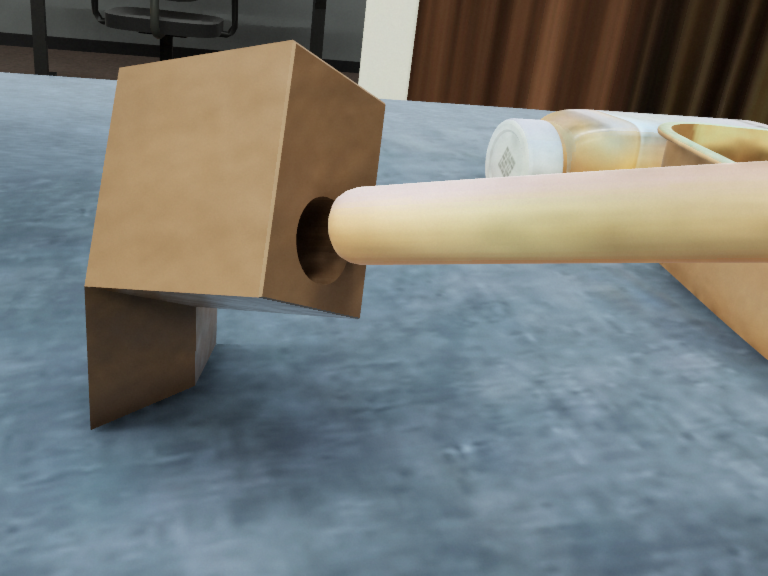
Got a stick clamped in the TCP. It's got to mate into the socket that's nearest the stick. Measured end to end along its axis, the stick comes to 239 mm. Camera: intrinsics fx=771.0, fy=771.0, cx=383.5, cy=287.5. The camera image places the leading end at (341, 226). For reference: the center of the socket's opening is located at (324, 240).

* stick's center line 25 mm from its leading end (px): (455, 223)
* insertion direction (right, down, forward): [-0.85, -0.04, 0.53]
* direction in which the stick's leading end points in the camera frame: [-0.85, -0.02, 0.52]
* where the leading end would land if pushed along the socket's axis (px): (335, 226)
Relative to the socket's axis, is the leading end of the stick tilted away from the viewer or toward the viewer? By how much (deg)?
toward, 1°
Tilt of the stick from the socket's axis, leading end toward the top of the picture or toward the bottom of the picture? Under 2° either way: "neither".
neither
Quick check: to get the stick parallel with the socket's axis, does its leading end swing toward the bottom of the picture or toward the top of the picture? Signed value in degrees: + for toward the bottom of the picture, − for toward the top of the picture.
-1
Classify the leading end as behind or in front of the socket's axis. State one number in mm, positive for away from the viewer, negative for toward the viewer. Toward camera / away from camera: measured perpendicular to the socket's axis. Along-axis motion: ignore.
4
